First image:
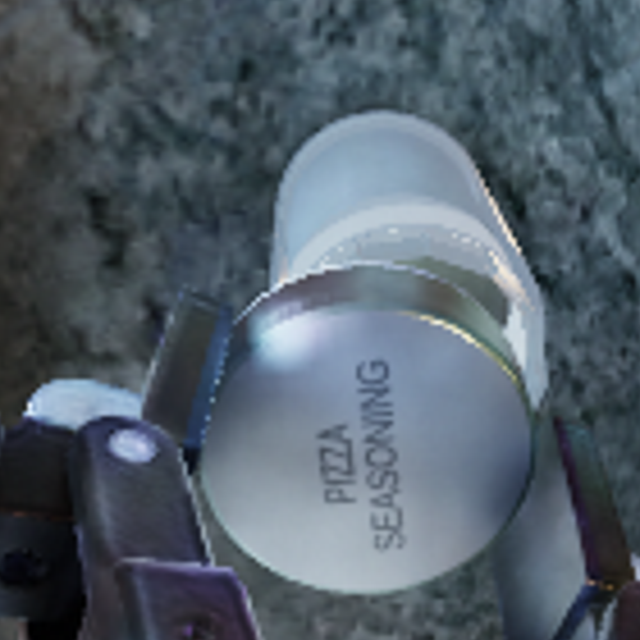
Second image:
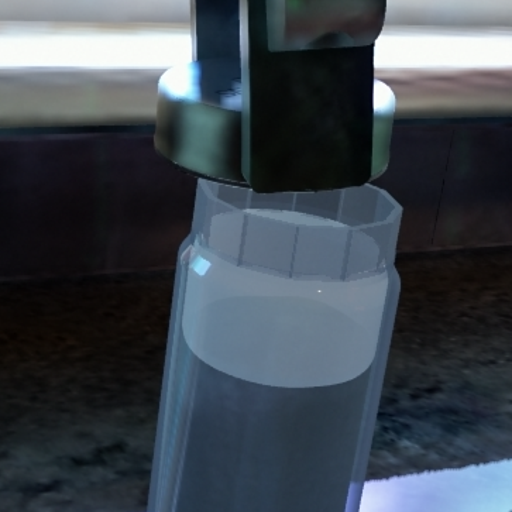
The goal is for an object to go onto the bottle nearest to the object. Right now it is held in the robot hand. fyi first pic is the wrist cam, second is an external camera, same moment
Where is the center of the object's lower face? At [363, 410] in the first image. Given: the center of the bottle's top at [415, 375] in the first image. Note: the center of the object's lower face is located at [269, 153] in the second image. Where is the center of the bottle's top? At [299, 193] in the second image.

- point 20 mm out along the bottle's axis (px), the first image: [427, 434]
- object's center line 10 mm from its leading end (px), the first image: [367, 444]
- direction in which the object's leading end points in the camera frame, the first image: [-0.08, -0.21, 0.97]
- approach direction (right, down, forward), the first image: [-0.08, -0.15, 0.99]
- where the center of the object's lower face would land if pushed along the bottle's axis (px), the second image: [265, 182]
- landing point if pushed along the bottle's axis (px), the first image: [362, 393]
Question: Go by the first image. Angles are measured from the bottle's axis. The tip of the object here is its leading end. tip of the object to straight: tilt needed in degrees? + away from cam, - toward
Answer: +4°
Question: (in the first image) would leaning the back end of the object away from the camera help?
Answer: no
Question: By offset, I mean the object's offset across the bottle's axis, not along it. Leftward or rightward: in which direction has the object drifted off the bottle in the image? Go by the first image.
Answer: Leftward
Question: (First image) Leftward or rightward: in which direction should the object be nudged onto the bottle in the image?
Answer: Rightward
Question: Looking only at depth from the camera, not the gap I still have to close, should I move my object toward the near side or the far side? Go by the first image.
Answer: Toward the near side.
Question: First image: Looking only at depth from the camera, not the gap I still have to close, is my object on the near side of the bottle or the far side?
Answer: It's on the far side.
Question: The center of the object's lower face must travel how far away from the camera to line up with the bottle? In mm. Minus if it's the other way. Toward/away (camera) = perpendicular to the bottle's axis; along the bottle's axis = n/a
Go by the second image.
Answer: -4
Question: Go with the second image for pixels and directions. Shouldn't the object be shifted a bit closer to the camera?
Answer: Yes
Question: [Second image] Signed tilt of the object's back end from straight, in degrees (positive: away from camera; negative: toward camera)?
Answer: -2°
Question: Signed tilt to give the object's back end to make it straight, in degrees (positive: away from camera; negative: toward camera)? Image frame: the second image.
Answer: +2°
